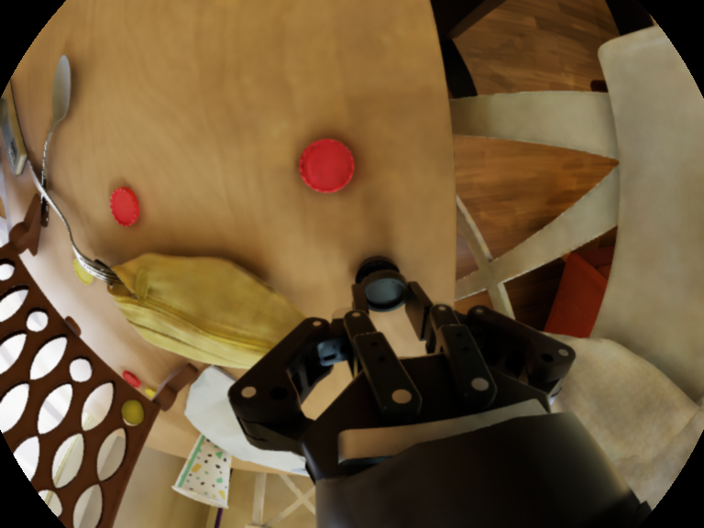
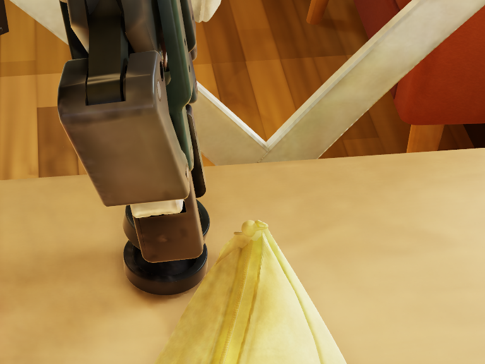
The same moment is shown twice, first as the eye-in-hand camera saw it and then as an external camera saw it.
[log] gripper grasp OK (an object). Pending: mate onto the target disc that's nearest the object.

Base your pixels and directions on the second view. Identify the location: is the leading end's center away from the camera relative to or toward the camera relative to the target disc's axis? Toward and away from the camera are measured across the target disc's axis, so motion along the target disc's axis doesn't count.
away
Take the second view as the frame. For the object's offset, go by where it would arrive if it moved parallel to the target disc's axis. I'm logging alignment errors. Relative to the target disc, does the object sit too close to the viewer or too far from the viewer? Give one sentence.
It sits too far from the viewer.
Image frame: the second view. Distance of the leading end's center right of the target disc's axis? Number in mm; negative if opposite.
-0.2
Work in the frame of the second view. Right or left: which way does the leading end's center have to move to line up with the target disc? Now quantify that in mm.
0.2 mm right
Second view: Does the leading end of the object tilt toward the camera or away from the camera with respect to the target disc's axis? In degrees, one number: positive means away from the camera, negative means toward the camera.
-1
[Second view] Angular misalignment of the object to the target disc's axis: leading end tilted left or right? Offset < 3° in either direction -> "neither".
left
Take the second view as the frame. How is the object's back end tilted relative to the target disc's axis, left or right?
right
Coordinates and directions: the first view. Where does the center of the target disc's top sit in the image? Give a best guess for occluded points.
(378, 281)
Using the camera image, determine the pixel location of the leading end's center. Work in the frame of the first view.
(383, 287)
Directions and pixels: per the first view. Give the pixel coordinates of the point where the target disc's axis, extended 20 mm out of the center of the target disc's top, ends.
(381, 298)
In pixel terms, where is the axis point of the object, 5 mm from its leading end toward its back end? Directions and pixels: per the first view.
(384, 293)
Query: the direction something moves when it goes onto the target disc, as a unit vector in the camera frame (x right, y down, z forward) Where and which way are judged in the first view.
[0.00, -0.47, 0.88]
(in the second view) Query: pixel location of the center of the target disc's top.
(165, 251)
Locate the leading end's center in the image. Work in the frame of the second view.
(164, 229)
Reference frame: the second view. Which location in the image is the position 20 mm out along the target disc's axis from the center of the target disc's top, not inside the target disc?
(164, 211)
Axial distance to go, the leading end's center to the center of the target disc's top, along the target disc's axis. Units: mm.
8.9 mm
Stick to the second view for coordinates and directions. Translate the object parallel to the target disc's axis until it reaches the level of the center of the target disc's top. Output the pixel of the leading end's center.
(164, 246)
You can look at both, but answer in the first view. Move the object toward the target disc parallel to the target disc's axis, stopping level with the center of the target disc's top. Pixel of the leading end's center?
(382, 280)
